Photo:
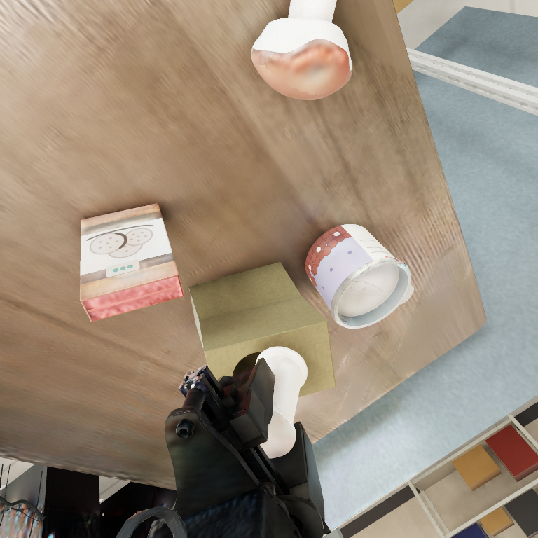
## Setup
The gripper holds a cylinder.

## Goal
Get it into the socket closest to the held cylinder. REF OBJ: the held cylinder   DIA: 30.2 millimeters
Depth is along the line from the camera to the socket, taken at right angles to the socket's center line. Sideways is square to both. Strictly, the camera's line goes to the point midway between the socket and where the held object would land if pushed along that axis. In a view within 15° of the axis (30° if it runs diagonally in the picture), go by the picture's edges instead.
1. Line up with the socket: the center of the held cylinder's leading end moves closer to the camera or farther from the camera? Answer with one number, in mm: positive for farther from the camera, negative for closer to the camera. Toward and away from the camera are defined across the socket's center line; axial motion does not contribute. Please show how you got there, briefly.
Leading end at (281, 368), socket at (257, 375)
Gap along the axis ≈ 11.6 mm
Pushed straight in, it lands at (276, 359)
Its miss has a component of 5.7 px closer to the camera
Scale that way ≈ 1.47 px/mm
Offset = 5.7 / 1.47 = 3.9 mm
So: 3.9

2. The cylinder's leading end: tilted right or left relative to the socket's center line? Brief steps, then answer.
Leading end at (281, 368)
20 mm back along its center line: (274, 391)
If it were straight, that would be at (291, 386)
The difference has a component of 16.8 px left
At about 1.91 px/mm, that's 16.8 / 1.91 = 8.8 mm
Its tail end leans asin(8.8 / 20) = 26° that way, so its leading end points right
So: Right

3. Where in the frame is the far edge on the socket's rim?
(267, 395)

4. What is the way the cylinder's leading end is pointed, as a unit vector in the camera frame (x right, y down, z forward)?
[0.20, -0.36, 0.91]

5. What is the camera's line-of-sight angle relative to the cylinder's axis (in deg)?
37°
